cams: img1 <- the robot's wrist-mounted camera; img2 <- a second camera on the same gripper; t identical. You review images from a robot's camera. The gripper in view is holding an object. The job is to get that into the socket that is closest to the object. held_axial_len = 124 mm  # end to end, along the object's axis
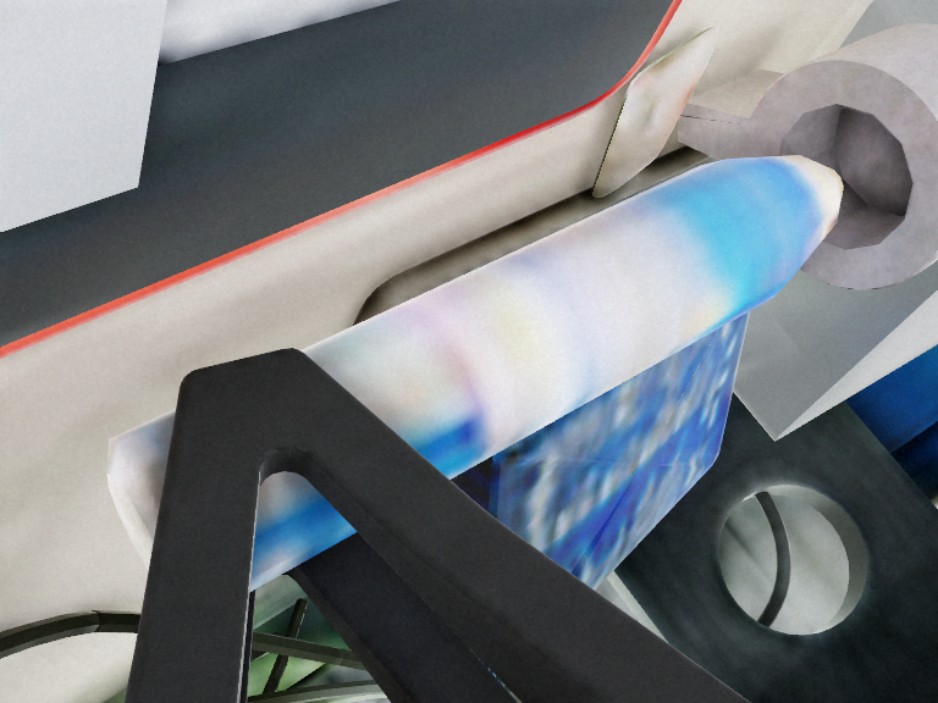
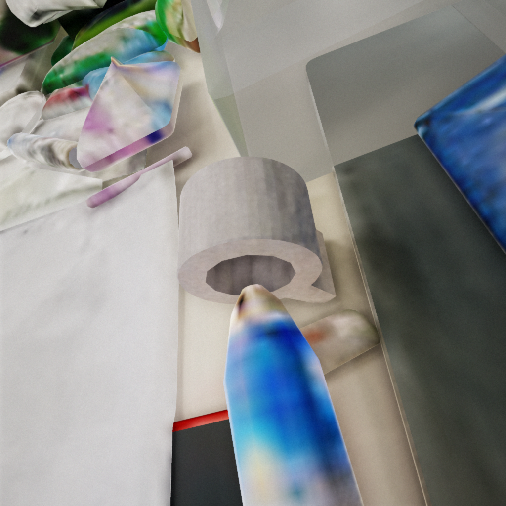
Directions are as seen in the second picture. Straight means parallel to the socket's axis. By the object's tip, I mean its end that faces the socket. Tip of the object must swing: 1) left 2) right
2
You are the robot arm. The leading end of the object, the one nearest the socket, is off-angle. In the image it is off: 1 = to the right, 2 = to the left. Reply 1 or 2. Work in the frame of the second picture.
2
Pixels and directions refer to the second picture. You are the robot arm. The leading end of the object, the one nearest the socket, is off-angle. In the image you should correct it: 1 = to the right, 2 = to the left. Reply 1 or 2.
1
